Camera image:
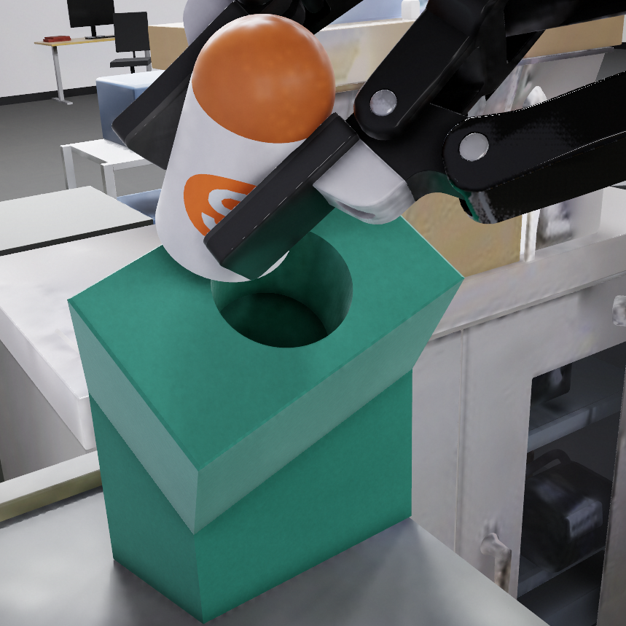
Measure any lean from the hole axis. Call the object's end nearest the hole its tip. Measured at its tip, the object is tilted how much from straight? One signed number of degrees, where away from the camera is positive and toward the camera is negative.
-5°
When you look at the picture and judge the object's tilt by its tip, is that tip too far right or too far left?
The tip is too far left.
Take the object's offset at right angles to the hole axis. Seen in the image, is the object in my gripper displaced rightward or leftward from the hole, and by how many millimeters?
Leftward, 16.2 mm
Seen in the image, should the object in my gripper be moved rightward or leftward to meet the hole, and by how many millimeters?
Rightward, 16.2 mm
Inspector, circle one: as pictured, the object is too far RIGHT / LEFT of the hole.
Left
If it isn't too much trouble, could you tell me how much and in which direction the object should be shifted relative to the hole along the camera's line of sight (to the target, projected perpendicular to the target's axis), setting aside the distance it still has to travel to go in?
10.9 mm toward the camera
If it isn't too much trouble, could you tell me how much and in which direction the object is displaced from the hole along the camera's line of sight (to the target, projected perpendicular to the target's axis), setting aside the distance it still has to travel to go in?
10.9 mm away from the camera
